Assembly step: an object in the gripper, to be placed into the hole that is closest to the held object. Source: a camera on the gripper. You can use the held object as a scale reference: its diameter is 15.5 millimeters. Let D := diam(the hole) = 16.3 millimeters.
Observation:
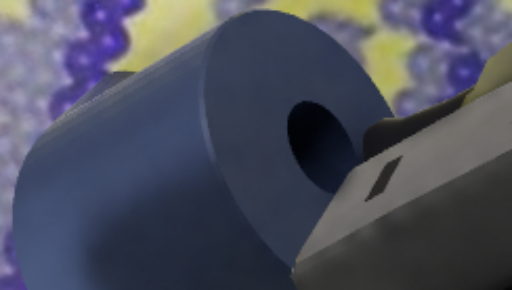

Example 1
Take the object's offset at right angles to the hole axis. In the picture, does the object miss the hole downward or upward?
It misses downward in the picture.

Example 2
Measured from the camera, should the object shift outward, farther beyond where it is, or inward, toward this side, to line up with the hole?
Inward

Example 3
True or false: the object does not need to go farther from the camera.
True

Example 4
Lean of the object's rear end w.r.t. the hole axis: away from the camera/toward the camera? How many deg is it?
away, 2°

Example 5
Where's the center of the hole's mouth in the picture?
[323, 146]

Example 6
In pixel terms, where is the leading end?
[389, 167]

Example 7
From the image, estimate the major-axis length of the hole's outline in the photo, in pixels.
101 px

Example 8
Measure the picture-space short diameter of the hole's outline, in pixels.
58 px

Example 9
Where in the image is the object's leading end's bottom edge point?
[411, 207]

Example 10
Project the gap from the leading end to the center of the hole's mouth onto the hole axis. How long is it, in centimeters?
0.30 cm

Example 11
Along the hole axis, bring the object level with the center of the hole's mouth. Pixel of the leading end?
[375, 174]
